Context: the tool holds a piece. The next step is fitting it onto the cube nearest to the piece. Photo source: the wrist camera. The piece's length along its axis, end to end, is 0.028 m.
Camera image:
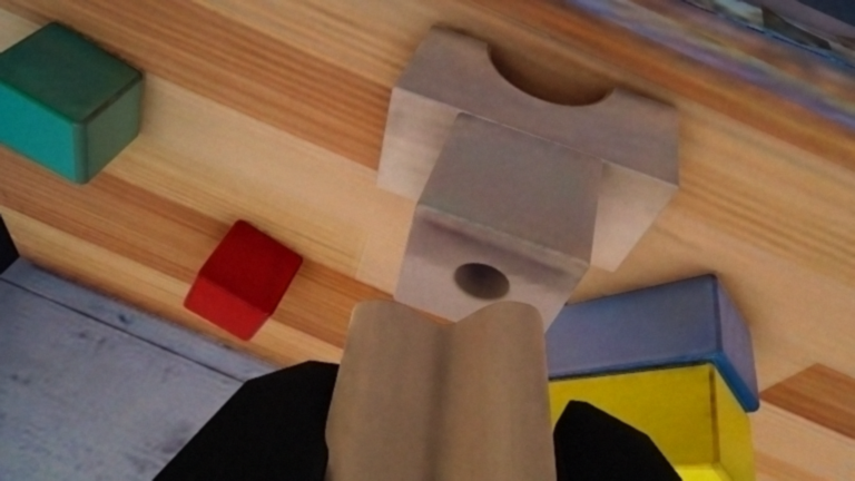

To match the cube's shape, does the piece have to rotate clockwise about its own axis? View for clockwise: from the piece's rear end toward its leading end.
Yes
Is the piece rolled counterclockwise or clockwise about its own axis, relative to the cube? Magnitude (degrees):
Counterclockwise, 17°
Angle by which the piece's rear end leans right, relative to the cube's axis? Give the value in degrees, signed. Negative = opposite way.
11
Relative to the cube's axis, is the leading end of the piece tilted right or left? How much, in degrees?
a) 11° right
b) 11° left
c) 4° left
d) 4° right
b
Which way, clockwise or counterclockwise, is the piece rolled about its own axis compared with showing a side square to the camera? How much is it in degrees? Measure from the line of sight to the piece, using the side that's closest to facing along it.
Counterclockwise, 6°
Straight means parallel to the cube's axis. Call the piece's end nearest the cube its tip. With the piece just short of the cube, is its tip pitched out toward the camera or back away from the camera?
Back away from the camera
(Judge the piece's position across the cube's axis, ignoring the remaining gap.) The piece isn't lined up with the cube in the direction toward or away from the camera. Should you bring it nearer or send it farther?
Farther
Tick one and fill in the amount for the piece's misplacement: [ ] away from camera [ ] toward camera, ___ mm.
Toward camera, 14 mm
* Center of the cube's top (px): x=480, y=286
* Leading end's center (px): x=450, y=357
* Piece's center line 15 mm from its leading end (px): x=443, y=466
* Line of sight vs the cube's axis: 52°
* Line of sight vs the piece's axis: 55°
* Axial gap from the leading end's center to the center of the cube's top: 24 mm
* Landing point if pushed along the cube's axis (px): x=488, y=234
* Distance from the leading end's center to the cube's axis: 14 mm
